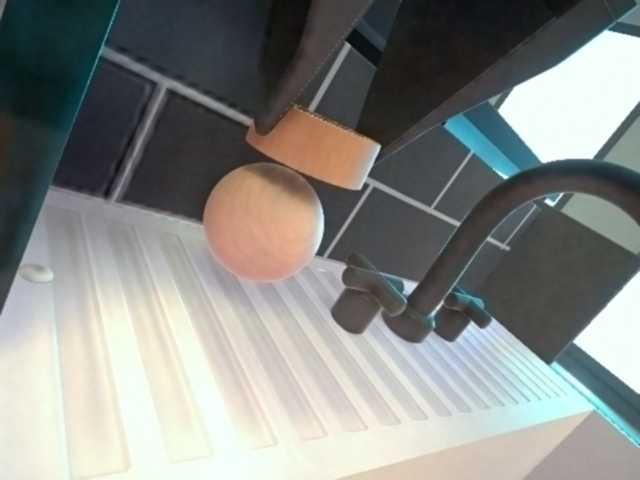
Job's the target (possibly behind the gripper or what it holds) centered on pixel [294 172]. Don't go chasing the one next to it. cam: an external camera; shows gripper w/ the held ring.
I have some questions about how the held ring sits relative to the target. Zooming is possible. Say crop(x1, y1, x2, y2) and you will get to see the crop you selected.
crop(190, 60, 350, 220)
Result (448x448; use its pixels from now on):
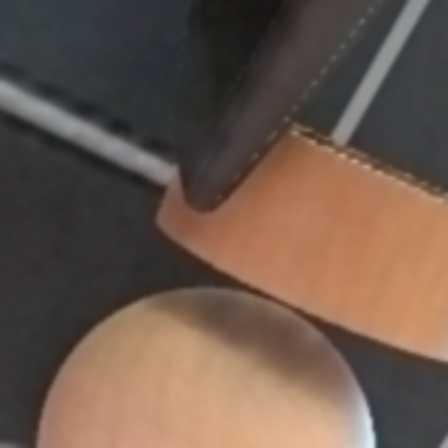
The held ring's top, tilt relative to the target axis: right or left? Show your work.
Bottom at (321, 288)
10 mm back along its center line: (354, 208)
If it were straight, that would be at (365, 214)
The difference has a component of 11.9 px left
At about 8.69 px/mm, that's 11.9 / 8.69 = 1.4 mm
Its top leans asin(1.4 / 10) = 8° that way, so its bottom points right
Answer: Left
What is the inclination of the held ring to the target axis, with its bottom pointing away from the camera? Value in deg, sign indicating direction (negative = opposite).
0
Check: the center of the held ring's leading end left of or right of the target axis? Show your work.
Bottom at (321, 288), target at (291, 315)
Gap along the axis ≈ 4.4 mm
Pushed straight on, it lands at (302, 319)
Its miss has a component of 11.2 px right
Scale that way ≈ 8.48 px/mm
Offset = 11.2 / 8.48 = 1.3 mm
Answer: Right
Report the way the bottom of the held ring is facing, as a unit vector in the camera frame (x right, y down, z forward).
[-0.40, 0.87, 0.29]
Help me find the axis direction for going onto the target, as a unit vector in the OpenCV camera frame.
[-0.52, 0.81, 0.28]
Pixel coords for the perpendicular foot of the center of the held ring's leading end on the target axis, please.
(310, 283)
